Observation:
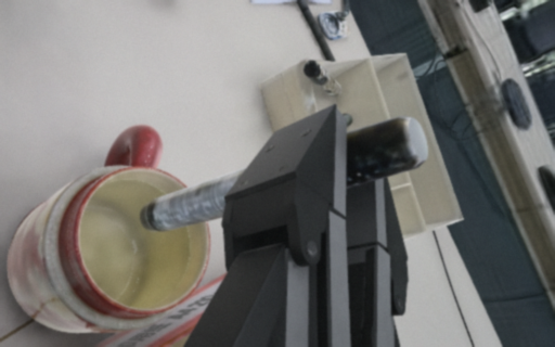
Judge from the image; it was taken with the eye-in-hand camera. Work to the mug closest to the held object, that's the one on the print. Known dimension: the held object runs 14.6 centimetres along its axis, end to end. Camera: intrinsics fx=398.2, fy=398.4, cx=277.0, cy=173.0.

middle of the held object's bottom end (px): (151, 217)
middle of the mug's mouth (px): (151, 236)
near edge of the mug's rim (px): (84, 264)
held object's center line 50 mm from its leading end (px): (212, 199)
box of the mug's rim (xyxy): [80, 170, 208, 309]
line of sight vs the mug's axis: 31°
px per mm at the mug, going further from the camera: 1.7
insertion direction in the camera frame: [-0.71, 0.29, 0.64]
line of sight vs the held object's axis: 33°
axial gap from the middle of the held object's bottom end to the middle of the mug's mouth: 4.2 mm
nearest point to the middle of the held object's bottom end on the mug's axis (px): (155, 234)
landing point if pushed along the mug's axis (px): (147, 219)
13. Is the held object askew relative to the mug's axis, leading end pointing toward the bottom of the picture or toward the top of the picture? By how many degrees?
up, 4°
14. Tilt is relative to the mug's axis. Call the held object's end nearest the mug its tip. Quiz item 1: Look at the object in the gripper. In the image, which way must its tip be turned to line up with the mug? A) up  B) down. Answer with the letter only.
B
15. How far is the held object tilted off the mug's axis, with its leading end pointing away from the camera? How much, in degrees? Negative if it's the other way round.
-1
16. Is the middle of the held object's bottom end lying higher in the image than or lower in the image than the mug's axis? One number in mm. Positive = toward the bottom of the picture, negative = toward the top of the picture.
-9.3
